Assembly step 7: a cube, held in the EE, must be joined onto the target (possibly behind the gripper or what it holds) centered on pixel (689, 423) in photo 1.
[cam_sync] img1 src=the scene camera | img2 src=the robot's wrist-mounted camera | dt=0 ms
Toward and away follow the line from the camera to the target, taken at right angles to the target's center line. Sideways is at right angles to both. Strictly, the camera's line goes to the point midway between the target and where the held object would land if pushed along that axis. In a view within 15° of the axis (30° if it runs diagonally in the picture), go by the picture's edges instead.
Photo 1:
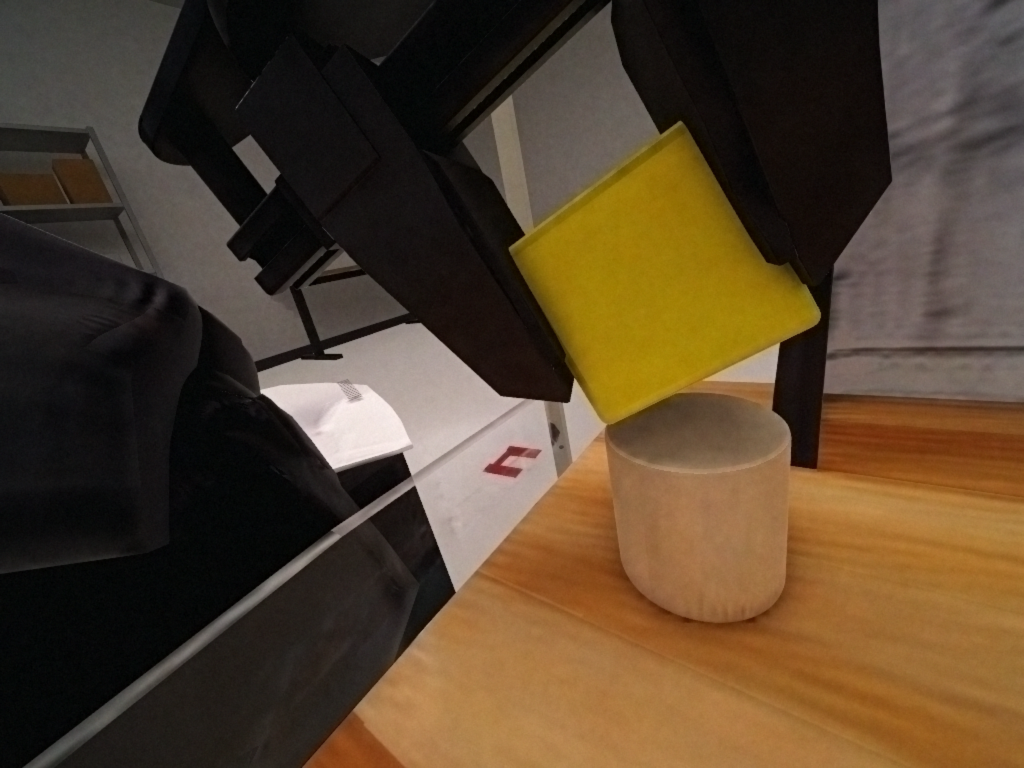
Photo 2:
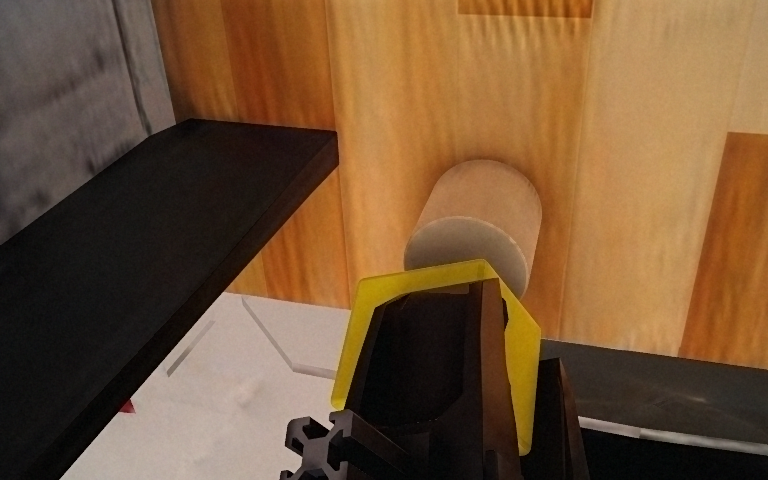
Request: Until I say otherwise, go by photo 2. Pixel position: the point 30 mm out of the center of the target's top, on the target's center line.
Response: (434, 359)

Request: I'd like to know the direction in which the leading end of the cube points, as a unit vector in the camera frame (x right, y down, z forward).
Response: [0.18, -0.82, 0.54]

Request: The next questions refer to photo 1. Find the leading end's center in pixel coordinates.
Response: (687, 358)

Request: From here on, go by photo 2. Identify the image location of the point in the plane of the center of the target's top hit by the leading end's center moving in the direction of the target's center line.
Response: (461, 272)

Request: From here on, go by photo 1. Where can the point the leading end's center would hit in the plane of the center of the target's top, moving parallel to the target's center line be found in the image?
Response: (690, 421)

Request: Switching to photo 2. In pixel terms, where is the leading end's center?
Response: (451, 302)

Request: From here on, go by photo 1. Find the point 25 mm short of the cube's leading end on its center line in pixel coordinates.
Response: (609, 224)

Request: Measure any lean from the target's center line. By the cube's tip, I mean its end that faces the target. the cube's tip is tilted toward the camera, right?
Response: yes

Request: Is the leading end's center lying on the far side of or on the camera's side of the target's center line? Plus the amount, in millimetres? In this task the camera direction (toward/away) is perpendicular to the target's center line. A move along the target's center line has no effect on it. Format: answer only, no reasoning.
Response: far side, 1 mm

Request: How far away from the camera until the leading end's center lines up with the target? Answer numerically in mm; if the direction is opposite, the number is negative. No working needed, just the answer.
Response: -1

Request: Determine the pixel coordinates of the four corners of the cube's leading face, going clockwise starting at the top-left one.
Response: (609, 378), (749, 303), (830, 322), (605, 431)

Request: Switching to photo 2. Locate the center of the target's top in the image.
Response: (464, 272)

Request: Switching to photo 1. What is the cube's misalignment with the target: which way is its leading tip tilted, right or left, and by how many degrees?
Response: Right, 24 degrees

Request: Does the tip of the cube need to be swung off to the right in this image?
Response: No.

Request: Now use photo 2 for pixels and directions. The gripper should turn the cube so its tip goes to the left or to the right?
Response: So the tip goes to the right.
